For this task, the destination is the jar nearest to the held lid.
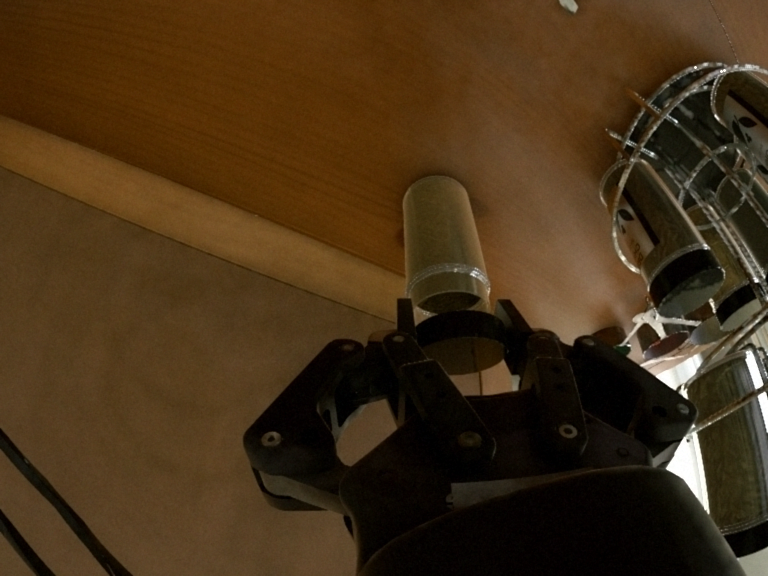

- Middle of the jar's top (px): [450, 314]
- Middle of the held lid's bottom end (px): [457, 334]
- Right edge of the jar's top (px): [491, 309]
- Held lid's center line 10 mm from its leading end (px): [459, 354]
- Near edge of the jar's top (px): [447, 290]
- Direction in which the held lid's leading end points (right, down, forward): [0.02, -0.81, 0.58]
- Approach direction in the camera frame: [0.02, -0.79, 0.61]
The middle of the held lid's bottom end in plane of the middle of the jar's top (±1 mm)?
No
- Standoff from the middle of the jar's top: 11.5 mm
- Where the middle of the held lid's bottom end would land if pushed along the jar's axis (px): [455, 314]
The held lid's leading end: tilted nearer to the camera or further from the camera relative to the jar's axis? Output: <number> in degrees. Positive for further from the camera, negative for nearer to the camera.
-2
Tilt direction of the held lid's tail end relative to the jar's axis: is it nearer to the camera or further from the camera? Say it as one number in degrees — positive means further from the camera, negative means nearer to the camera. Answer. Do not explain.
+2
